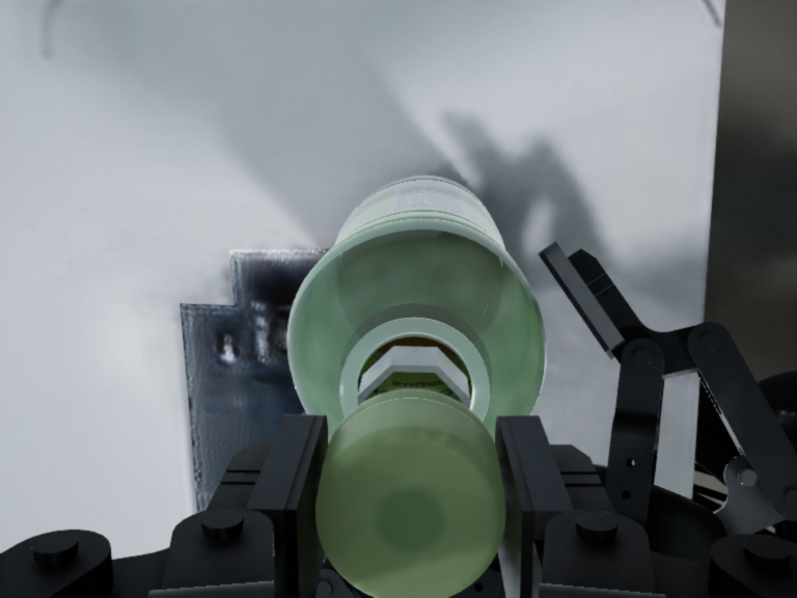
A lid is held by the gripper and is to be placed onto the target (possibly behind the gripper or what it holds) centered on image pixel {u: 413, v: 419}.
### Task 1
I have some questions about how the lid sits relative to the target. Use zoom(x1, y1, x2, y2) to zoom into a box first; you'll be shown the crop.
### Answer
zoom(270, 300, 560, 590)
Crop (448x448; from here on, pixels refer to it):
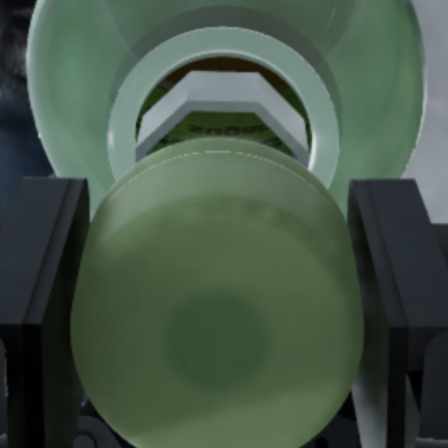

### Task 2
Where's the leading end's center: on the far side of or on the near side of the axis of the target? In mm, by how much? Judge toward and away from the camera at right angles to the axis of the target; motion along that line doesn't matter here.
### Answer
Near side, 2 mm

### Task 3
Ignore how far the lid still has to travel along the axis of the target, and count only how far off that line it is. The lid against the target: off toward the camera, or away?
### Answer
toward the camera
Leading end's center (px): (218, 267)
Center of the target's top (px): (221, 184)
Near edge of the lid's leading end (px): (225, 137)
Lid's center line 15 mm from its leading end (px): (216, 328)
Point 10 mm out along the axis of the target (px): (219, 211)
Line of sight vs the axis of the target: 19 deg
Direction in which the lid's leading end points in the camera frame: [0.03, -0.22, 0.98]
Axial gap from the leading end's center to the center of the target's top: 31 mm
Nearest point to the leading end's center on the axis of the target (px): (216, 280)
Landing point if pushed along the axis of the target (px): (223, 173)
